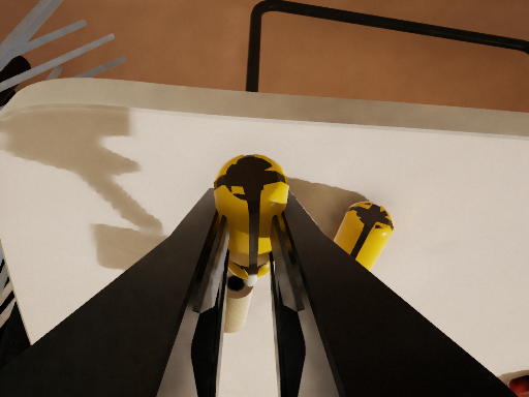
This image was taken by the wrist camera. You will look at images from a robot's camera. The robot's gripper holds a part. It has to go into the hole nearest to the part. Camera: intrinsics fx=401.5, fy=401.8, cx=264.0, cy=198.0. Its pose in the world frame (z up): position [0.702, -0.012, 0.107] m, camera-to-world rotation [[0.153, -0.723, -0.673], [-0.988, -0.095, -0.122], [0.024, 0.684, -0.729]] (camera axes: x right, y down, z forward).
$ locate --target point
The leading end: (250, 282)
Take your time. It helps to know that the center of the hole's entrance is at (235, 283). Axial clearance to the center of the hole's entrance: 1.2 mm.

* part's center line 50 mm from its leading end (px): (250, 225)
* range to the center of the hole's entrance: 15.8 cm
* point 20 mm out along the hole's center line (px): (241, 249)
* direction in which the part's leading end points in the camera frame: [-0.03, 0.50, 0.87]
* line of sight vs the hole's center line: 35°
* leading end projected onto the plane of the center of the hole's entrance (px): (249, 284)
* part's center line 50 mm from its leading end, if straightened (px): (271, 185)
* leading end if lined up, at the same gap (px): (235, 281)
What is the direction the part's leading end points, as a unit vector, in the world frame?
[-0.95, -0.12, -0.29]
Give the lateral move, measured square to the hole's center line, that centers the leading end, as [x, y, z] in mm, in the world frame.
[0.0, 5.5, -0.2]
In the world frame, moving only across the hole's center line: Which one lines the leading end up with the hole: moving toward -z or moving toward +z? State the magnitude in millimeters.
-z, 0.2 mm
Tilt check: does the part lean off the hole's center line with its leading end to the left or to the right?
right
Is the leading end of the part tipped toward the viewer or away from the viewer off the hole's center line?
away
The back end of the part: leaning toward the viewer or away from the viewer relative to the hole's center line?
toward
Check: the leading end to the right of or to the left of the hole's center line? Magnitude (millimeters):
right, 5.5 mm
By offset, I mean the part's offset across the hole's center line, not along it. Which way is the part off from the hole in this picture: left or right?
right
